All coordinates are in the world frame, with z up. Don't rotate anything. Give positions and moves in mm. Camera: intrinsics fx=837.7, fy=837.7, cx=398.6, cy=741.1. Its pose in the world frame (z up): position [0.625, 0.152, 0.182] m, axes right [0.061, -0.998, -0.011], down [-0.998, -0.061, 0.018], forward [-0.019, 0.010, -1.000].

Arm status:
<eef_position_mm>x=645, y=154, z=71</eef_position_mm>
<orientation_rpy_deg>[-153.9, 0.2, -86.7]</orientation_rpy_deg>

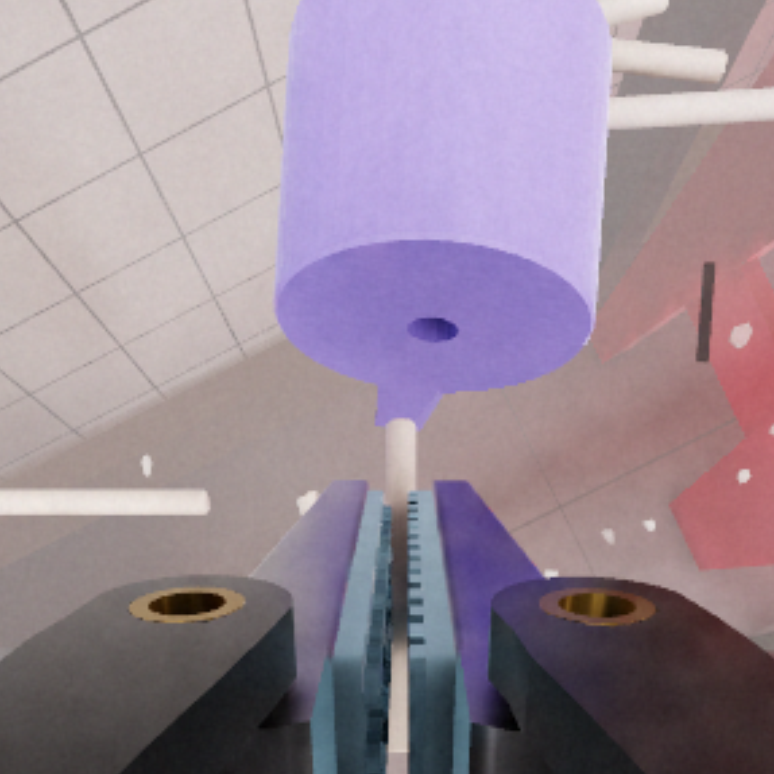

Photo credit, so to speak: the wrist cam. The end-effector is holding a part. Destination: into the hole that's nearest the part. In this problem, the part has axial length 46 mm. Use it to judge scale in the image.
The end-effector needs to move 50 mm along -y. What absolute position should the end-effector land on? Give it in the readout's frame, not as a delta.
x=645, y=104, z=71
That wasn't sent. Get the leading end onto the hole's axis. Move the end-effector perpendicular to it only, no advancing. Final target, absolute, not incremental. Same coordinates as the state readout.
x=645, y=150, z=75
